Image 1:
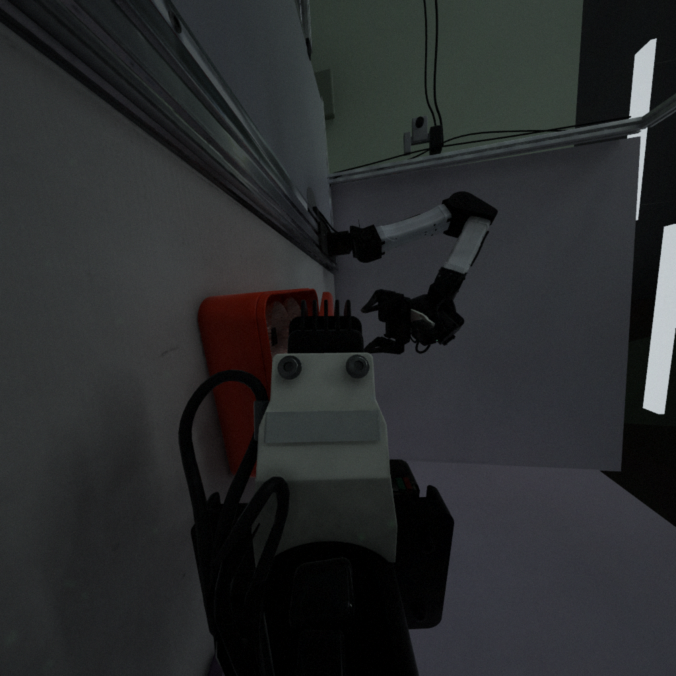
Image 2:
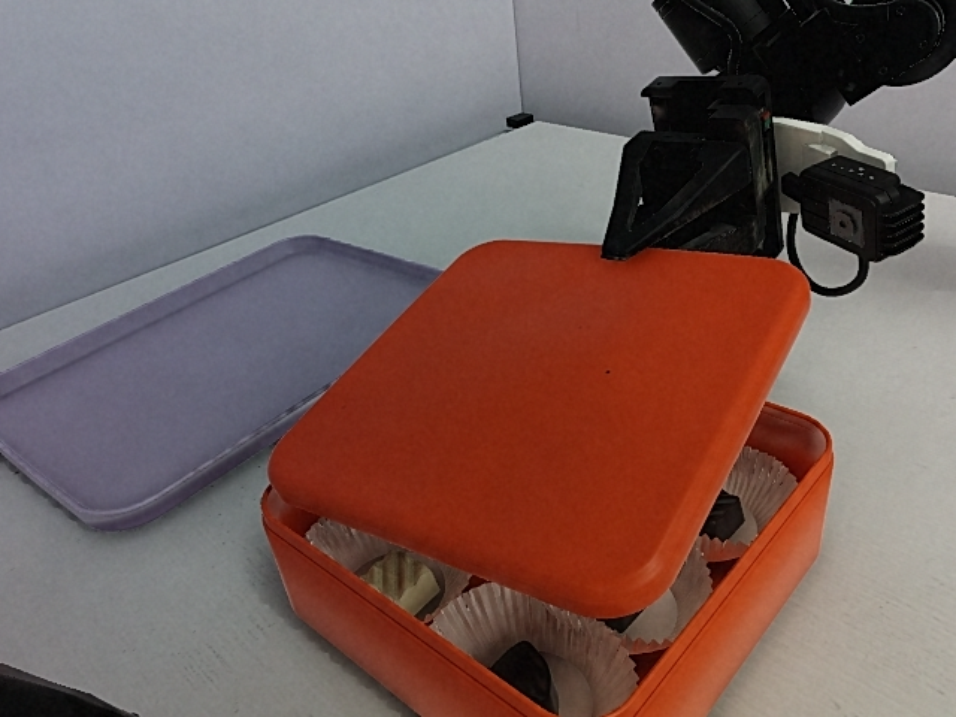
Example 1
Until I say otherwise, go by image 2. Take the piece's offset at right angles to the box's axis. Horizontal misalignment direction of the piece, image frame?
right
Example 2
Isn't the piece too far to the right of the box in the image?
Yes
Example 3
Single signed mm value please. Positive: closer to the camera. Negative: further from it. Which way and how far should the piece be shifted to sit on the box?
24.6
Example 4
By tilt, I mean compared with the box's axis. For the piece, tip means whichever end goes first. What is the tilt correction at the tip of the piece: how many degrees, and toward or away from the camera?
5° toward the camera
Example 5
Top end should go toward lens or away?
away
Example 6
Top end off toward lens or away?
toward
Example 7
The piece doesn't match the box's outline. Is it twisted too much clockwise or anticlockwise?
anticlockwise
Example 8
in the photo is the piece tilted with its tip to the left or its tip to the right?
right
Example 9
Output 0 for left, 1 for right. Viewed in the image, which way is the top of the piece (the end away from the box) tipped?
0
